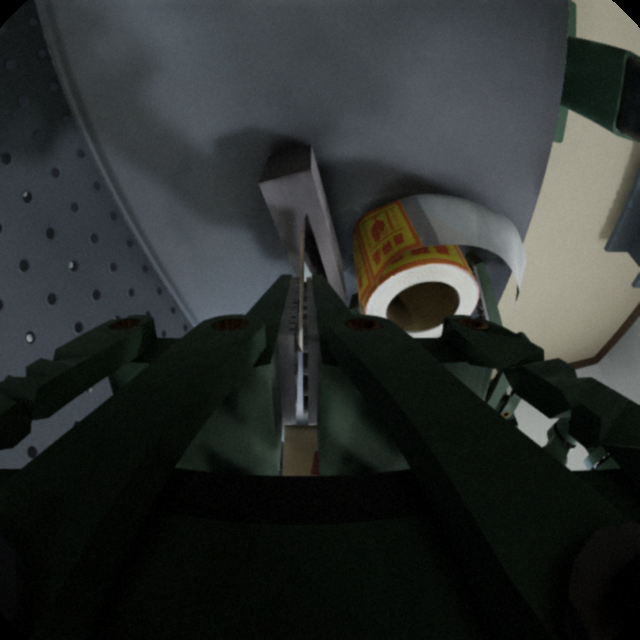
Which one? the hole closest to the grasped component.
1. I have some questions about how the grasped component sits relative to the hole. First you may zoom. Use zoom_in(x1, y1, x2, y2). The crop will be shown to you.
zoom_in(220, 150, 360, 290)
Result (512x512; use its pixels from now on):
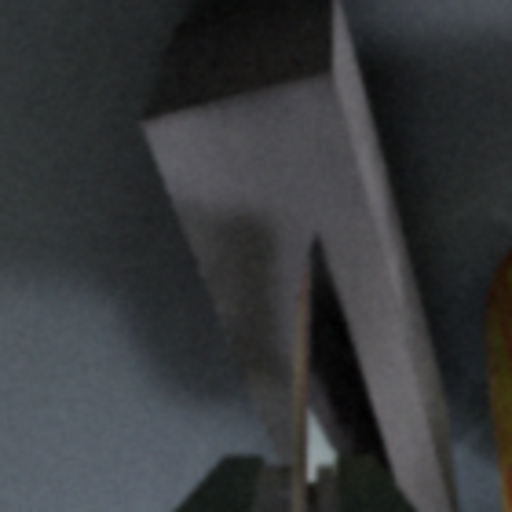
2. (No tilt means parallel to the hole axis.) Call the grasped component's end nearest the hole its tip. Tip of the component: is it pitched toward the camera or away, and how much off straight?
Toward, 6°
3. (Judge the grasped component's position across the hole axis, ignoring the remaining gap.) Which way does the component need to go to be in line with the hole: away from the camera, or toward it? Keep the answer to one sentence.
It needs to go away from the camera.
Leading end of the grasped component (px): (334, 402)
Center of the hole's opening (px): (336, 398)
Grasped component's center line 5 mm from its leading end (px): (334, 429)
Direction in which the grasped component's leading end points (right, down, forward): [-0.03, -0.84, 0.54]
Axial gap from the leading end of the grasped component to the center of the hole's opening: 3 mm
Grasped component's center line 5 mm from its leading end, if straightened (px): (334, 426)
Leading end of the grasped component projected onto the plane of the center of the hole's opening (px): (334, 389)
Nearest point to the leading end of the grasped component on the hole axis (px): (336, 411)
